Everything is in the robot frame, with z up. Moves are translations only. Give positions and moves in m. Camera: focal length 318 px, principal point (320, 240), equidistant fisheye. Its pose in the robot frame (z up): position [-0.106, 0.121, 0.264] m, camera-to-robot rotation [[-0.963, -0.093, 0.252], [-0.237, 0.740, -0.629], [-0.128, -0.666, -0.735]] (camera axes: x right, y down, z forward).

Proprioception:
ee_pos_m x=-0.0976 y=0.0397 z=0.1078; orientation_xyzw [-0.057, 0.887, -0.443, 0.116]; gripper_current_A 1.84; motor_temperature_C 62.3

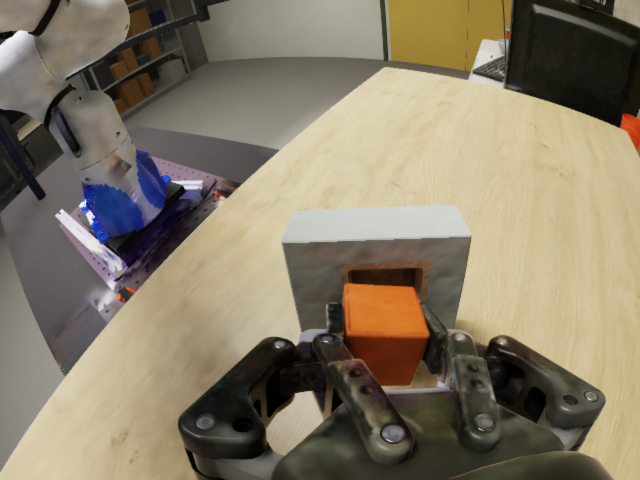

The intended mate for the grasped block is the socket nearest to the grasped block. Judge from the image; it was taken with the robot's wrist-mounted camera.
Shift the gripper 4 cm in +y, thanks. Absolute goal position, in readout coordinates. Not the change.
x=-0.0976 y=0.0797 z=0.1078
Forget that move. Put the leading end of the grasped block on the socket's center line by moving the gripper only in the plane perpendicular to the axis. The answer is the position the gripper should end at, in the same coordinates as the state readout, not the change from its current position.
x=-0.1040 y=0.0386 z=0.1081
